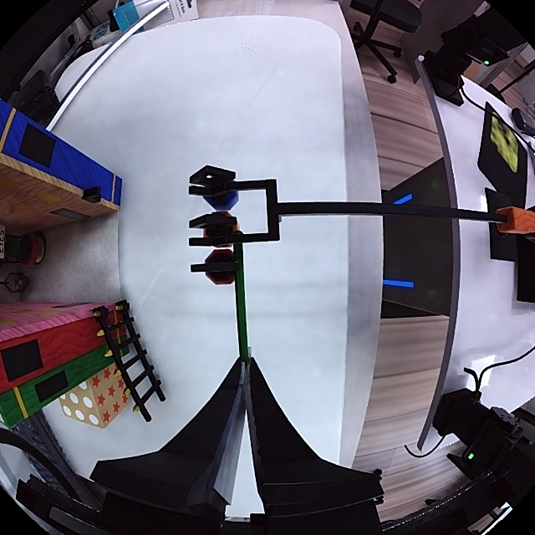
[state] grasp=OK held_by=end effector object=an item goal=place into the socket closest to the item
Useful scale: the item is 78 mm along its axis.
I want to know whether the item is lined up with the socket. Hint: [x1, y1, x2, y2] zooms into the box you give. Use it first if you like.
[170, 200, 300, 330]
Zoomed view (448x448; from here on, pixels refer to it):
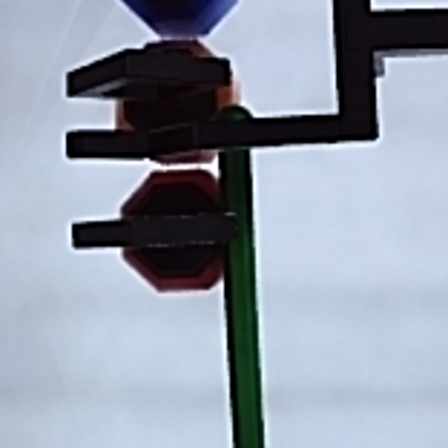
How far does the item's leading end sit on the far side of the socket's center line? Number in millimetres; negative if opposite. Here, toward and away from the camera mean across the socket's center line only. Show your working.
Leading end at [233, 104], socket at [147, 90]
Gap along the axis ≈ 0.6 mm
Pushed straight in, it lands at [233, 99]
Its miss has a component of 12.5 px away from the camera
Scale that way ≈ 1.37 px/mm
Offset = 12.5 / 1.37 = 9.1 mm
So: +9.1
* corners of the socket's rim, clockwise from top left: [96, 94], [135, 81], [200, 86], [158, 98]
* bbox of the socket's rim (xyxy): [96, 81, 200, 98]
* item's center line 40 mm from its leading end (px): [247, 420]
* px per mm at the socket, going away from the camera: 1.6
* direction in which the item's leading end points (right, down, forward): [-0.03, -1.00, -0.08]
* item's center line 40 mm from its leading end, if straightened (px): [251, 425]
